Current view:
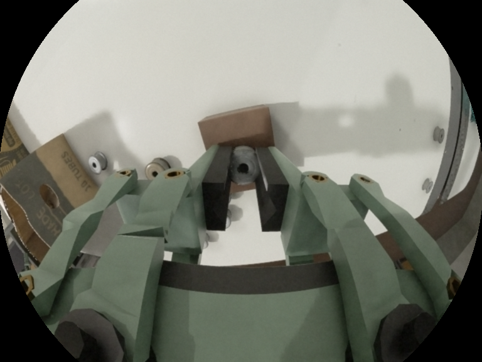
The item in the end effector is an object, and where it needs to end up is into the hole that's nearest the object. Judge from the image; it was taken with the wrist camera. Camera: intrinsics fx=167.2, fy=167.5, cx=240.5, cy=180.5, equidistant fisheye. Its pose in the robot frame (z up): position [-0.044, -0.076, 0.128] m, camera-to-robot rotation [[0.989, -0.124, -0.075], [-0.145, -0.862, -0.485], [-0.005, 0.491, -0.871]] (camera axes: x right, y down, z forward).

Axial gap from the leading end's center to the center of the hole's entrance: 1.4 mm
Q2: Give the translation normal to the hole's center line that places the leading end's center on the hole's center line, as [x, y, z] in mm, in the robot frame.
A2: [-0.3, -1.5, 0.0]
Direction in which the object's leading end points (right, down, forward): [0.00, -0.42, 0.91]
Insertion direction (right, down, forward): [0.00, -0.49, 0.87]
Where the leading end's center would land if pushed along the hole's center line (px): (243, 161)
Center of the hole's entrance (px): (243, 163)
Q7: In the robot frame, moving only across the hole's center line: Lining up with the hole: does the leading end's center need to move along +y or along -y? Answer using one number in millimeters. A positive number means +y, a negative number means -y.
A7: -1.5
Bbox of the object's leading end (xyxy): [226, 145, 260, 177]
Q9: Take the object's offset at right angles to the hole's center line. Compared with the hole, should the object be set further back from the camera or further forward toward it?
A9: Further back
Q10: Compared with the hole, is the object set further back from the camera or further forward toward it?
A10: Further forward
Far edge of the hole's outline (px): (243, 179)
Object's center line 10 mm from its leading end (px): (243, 167)
